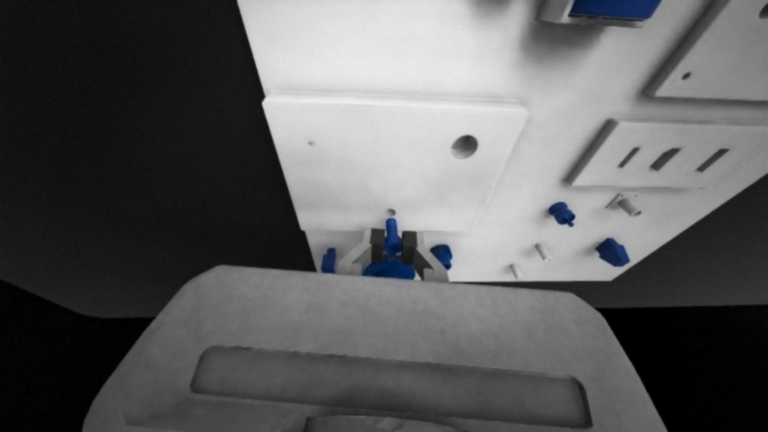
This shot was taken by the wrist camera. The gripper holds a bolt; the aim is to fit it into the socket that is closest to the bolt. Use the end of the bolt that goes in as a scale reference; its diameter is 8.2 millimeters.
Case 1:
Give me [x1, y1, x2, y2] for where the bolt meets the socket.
[340, 180, 440, 280]
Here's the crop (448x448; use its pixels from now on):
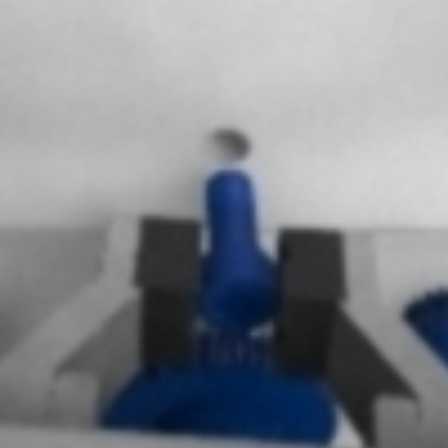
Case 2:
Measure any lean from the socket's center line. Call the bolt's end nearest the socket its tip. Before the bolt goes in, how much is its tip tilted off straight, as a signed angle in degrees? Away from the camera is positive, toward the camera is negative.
+5°
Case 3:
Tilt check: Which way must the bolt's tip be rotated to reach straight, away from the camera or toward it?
The tip must be rotated 5° toward the camera.
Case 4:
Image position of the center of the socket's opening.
(224, 148)
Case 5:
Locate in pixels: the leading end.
(229, 186)
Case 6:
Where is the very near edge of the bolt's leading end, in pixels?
(228, 168)
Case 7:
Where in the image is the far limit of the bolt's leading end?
(230, 204)
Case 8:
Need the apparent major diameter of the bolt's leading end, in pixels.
48
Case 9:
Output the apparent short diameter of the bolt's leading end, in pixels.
35
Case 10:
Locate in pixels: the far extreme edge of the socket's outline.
(225, 166)
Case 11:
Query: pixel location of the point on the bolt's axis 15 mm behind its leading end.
(233, 247)
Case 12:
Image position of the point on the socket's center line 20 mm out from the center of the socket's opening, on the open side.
(230, 232)
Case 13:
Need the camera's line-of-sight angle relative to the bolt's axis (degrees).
42
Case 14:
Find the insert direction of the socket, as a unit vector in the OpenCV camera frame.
[-0.03, -0.70, 0.71]
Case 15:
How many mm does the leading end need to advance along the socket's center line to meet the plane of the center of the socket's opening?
9 mm
